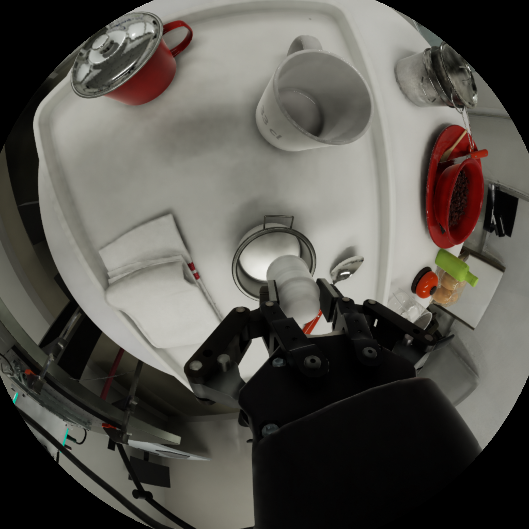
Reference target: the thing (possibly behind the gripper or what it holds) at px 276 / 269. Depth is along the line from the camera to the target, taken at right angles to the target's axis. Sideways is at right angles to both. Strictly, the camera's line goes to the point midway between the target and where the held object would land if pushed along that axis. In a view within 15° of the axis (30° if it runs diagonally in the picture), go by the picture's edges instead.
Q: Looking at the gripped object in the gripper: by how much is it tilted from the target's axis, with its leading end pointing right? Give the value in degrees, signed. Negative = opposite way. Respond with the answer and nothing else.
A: 1
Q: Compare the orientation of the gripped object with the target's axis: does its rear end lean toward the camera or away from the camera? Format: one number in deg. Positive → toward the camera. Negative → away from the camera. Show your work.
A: If it were straight, the gripped object would be seen about 36° from end-on
It's seen about 25° from end-on
Its rear end leans 36 - 25 = 11° toward the camera, so its leading end points away from the camera
Final answer: 11
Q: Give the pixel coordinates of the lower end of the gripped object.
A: (287, 275)
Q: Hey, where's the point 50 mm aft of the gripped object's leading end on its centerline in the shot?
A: (297, 298)
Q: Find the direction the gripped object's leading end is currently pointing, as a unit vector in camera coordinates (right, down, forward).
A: [-0.06, -0.34, 0.94]
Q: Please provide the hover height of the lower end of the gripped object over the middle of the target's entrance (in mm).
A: 20.3 mm
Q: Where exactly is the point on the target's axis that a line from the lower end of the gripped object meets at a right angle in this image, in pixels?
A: (279, 278)
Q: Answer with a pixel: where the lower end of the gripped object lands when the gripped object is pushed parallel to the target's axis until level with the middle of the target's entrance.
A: (283, 265)
